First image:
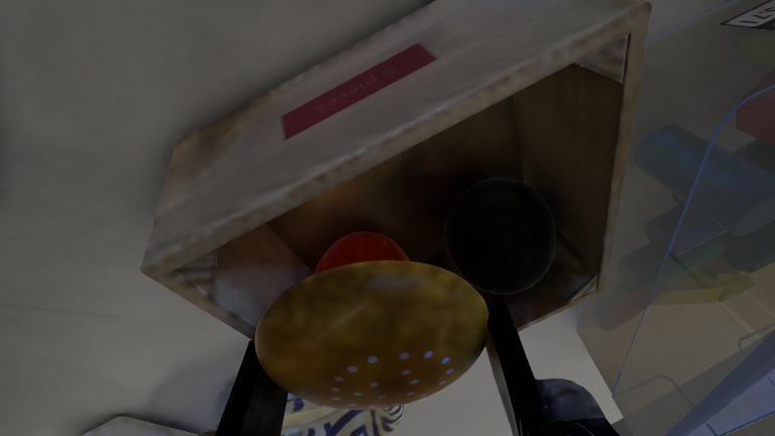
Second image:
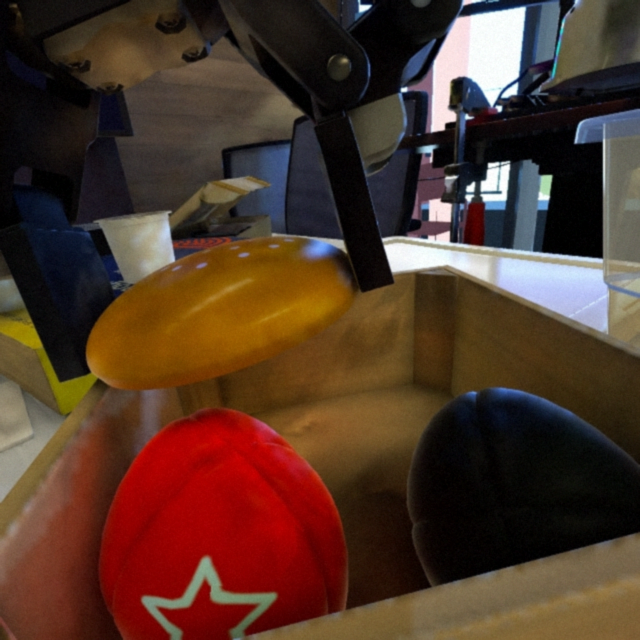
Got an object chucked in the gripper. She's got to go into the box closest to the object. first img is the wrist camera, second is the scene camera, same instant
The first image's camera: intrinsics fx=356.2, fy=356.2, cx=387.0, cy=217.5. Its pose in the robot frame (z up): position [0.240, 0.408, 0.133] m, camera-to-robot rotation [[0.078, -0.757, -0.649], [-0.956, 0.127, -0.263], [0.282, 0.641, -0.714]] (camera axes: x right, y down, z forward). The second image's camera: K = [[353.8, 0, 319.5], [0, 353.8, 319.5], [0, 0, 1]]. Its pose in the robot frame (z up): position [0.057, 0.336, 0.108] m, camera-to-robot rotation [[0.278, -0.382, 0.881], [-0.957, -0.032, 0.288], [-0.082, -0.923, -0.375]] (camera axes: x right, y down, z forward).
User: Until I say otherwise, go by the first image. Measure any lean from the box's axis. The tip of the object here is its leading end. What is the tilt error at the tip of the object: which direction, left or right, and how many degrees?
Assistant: Right, 10°
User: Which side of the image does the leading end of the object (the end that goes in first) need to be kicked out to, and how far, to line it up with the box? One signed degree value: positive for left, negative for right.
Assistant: 10°
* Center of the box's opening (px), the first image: (449, 283)
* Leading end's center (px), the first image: (374, 328)
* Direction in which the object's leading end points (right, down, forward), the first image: [-0.11, -0.68, 0.72]
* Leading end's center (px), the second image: (237, 319)
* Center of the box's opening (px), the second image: (346, 348)
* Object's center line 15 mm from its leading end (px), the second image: (218, 268)
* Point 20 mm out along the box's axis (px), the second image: (342, 277)
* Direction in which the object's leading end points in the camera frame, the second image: [0.25, 0.90, 0.35]
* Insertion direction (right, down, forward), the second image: [0.08, 0.92, 0.37]
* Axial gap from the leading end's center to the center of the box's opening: 9 mm
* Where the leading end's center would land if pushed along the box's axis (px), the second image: (242, 348)
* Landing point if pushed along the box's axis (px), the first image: (368, 305)
